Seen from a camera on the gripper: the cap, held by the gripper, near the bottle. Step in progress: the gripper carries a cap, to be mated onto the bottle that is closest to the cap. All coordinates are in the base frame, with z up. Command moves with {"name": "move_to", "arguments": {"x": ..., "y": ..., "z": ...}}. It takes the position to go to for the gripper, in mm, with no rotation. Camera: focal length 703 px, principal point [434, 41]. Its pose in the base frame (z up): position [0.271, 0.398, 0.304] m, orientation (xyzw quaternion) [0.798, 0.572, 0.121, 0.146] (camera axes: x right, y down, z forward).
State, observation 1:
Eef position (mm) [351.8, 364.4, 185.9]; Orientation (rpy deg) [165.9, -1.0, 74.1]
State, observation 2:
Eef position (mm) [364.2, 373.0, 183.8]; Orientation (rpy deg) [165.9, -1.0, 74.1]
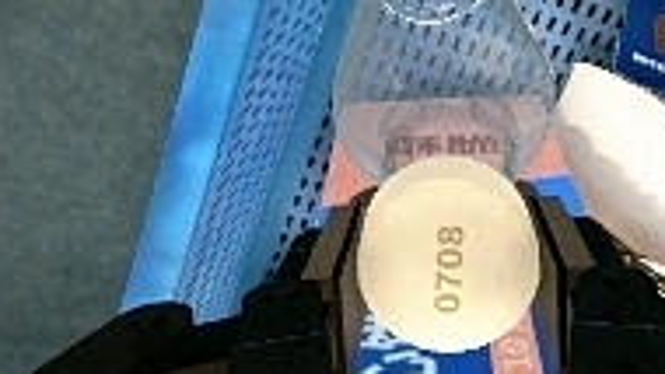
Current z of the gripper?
183.8
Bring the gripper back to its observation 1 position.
{"name": "move_to", "arguments": {"x": 351.8, "y": 364.4, "z": 185.9}}
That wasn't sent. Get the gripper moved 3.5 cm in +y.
{"name": "move_to", "arguments": {"x": 364.2, "y": 408.0, "z": 183.8}}
